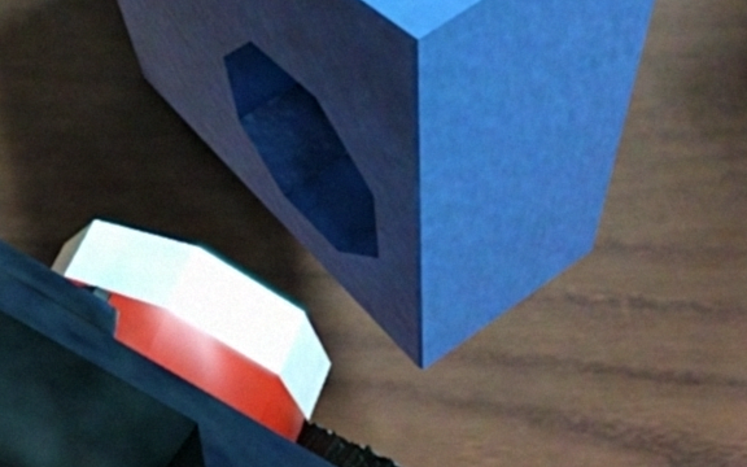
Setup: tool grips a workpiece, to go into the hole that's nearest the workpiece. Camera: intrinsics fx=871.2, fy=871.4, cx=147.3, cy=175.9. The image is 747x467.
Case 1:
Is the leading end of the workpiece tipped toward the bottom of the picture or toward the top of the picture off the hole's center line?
up

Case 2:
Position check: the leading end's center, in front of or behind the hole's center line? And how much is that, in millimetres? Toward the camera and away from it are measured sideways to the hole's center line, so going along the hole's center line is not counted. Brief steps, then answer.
Leading end at (194, 300), hole at (297, 153)
Gap along the axis ≈ 30.6 mm
Pushed straight in, it lands at (357, 192)
Its miss has a component of 28.2 px toward the viewer
Scale that way ≈ 2.02 px/mm
Offset = 28.2 / 2.02 = 14.0 mm
So: in front, 14.0 mm

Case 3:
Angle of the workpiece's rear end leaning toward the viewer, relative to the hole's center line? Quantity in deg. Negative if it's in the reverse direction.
14
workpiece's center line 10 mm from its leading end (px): (165, 360)
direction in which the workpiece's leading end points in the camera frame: [0.43, -0.81, 0.39]
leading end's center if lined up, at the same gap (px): (148, 248)
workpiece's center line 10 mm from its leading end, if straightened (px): (137, 337)
